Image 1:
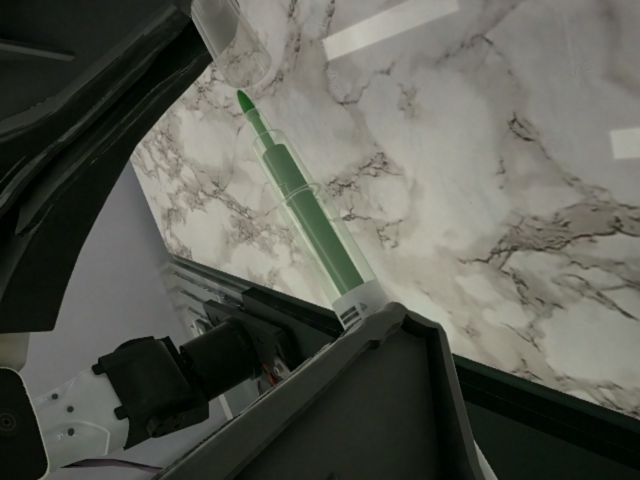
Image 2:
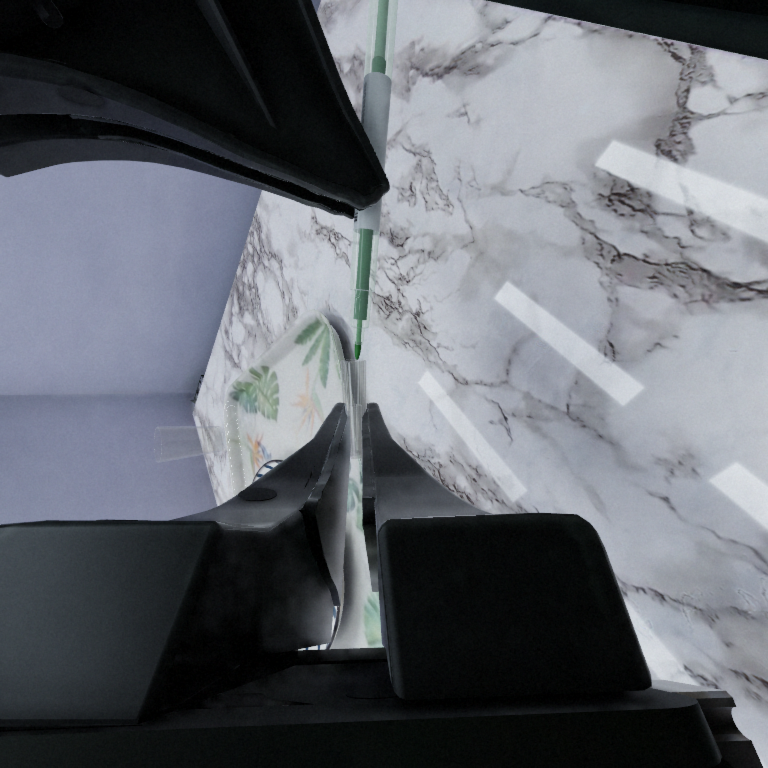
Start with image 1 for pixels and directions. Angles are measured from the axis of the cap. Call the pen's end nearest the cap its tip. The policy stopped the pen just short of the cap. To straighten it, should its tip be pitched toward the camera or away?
Its tip should be pitched away from the camera.
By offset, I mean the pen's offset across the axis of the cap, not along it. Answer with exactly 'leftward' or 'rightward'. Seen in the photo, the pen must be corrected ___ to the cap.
rightward
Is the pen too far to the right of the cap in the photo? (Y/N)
N
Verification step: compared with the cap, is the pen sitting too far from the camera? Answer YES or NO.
YES
